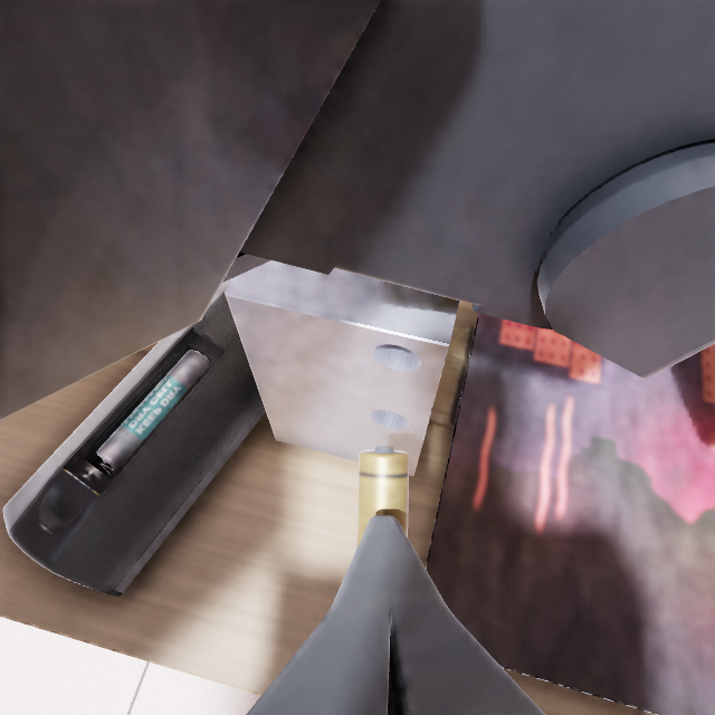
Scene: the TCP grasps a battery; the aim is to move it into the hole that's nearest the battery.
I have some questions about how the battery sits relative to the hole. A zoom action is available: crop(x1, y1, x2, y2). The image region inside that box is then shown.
crop(230, 270, 510, 550)
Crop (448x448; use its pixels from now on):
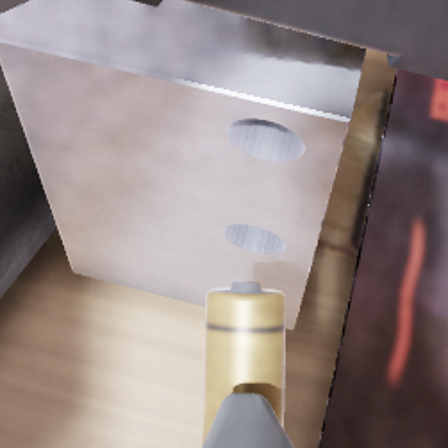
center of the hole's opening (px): (265, 140)
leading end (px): (246, 281)
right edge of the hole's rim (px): (304, 151)
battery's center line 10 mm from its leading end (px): (244, 361)
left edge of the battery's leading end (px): (206, 280)
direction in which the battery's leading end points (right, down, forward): [0.03, -1.00, 0.07]
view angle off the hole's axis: 61°
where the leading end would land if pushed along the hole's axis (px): (281, 148)
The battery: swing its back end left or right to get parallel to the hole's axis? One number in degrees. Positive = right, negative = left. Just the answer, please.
-14
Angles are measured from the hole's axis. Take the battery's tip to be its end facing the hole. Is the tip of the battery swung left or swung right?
It's swung left.
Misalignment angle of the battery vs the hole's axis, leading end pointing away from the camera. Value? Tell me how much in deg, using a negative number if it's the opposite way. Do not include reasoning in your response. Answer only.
-25
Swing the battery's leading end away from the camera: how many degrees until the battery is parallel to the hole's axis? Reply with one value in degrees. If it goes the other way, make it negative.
25
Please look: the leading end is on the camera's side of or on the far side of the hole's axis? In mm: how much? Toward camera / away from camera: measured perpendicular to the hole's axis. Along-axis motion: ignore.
1 mm to the far side
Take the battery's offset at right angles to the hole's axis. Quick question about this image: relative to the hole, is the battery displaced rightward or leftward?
It's displaced rightward.
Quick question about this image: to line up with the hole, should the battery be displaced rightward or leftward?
It should be displaced leftward.
